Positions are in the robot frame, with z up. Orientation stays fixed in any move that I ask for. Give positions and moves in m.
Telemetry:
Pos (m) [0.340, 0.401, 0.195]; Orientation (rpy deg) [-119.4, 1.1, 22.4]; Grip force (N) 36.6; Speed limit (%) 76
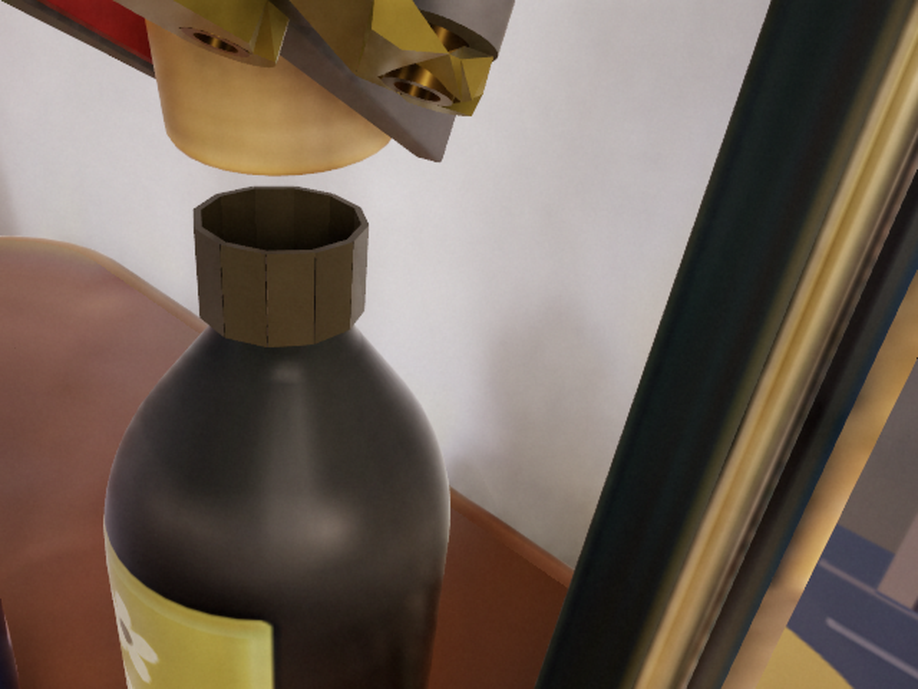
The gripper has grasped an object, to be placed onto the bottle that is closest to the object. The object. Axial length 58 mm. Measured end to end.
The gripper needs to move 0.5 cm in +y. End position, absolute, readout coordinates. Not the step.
[0.340, 0.406, 0.195]
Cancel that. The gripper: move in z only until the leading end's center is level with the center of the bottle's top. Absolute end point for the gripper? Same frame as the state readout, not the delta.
[0.340, 0.401, 0.176]
